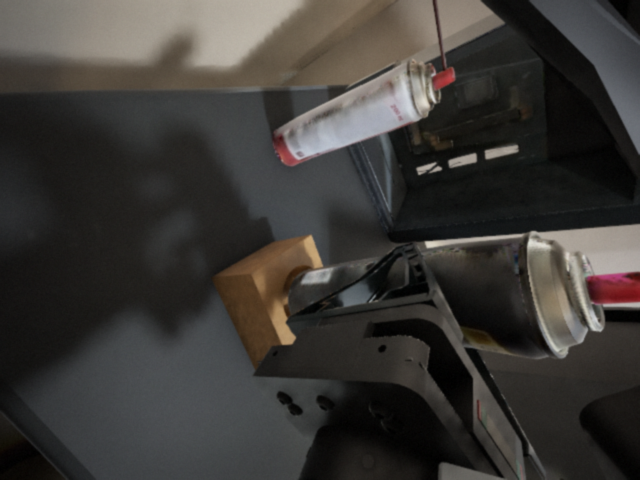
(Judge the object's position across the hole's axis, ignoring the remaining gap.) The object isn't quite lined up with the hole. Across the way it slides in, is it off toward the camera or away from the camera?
away
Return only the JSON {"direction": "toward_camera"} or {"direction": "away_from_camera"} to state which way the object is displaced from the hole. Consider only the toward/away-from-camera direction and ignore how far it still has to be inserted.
{"direction": "away_from_camera"}
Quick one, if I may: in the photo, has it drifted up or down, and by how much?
Down, 2.8 mm
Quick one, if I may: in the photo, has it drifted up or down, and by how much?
Down, 2.8 mm
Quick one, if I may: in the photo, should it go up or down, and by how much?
Up, 2.8 mm
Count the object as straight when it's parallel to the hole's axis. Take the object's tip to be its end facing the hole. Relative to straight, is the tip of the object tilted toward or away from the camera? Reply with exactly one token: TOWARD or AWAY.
AWAY
